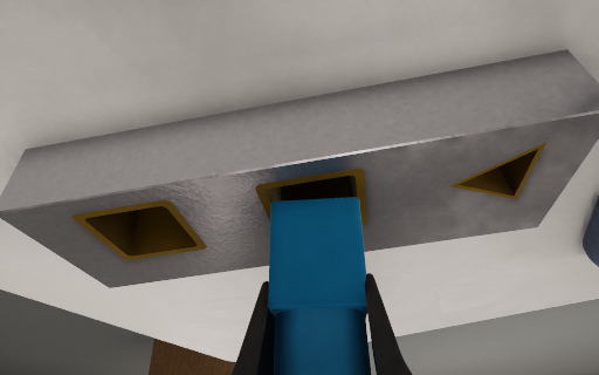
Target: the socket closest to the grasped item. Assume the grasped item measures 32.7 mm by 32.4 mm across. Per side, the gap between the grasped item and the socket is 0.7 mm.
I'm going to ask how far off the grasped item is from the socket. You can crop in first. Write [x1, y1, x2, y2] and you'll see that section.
[160, 85, 450, 375]
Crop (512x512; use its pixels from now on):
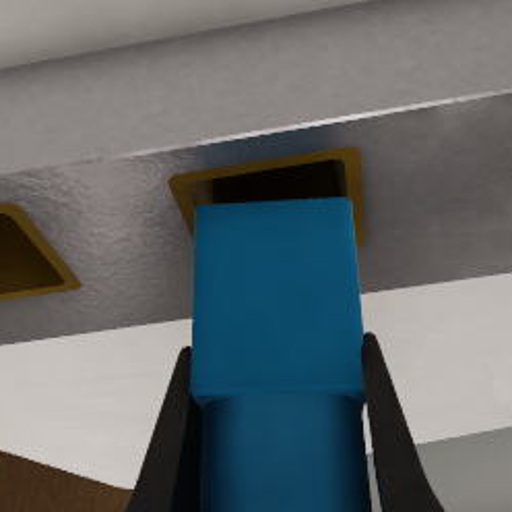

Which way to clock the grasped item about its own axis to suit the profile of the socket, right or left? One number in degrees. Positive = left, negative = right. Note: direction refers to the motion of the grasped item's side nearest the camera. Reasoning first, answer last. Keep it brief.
Across its leading end, its midline runs from (204, 240) to (348, 233)
Matched to the socket, that would run from (205, 242) to (348, 230)
So it's rolled about 4° right
So: 4

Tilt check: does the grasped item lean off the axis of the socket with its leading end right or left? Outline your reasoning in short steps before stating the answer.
Leading end at (276, 236)
50 mm back along its center line: (285, 478)
If it were straight, that would be at (303, 473)
The difference has a component of 19.3 px left
At about 5.5 px/mm, that's 19.3 / 5.5 = 3.5 mm
Its back end leans asin(3.5 / 50) = 4° that way, so its leading end points right
So: Right

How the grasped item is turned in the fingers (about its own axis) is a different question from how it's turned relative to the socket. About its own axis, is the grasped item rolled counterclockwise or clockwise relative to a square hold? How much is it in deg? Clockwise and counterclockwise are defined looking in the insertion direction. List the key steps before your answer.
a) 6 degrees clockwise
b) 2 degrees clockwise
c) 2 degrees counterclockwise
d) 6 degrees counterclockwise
Across its leading end, its midline runs from (204, 240) to (348, 233)
Square in the fingers, that would run from (206, 243) to (348, 229)
So it's rolled about 6° clockwise
So: a

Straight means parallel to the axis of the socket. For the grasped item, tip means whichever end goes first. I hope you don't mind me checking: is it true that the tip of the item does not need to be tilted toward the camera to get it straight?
Yes

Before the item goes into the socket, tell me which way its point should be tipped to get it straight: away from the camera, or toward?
Away

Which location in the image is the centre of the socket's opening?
(274, 214)

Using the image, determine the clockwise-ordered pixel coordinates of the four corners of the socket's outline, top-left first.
(184, 183), (344, 157), (350, 241), (217, 261)

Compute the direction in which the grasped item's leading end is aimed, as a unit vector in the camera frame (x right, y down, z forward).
[-0.01, -0.84, 0.54]

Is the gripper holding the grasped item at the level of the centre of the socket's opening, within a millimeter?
No

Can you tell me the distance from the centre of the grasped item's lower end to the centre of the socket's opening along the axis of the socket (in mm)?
5.7 mm

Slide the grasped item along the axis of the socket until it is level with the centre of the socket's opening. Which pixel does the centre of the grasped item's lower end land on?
(273, 216)

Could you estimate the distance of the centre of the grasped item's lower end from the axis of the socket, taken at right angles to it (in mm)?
0.5 mm
